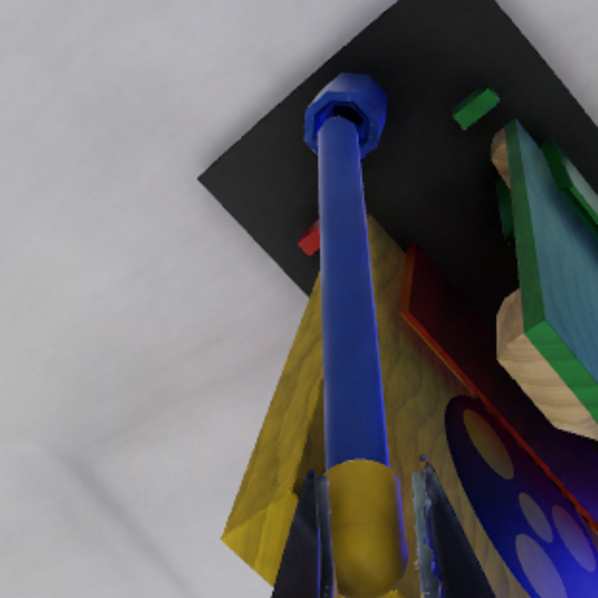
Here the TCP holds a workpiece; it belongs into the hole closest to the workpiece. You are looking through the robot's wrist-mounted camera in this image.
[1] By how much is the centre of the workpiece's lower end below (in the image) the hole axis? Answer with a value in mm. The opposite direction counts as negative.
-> 0.0
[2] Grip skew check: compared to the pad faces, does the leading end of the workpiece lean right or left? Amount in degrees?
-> 1° right
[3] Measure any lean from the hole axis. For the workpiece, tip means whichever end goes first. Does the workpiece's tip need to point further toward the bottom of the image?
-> Yes
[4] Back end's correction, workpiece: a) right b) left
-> b
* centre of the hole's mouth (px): x=341, y=128
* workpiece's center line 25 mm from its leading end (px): x=340, y=180
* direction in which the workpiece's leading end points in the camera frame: [-0.04, -0.66, 0.75]
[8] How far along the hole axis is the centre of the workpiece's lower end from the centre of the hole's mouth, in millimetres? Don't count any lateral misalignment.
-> Can't tell exactly from nearly end-on: about 0 to 12 mm. A look from the side would help.
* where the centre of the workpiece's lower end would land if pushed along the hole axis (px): x=338, y=128
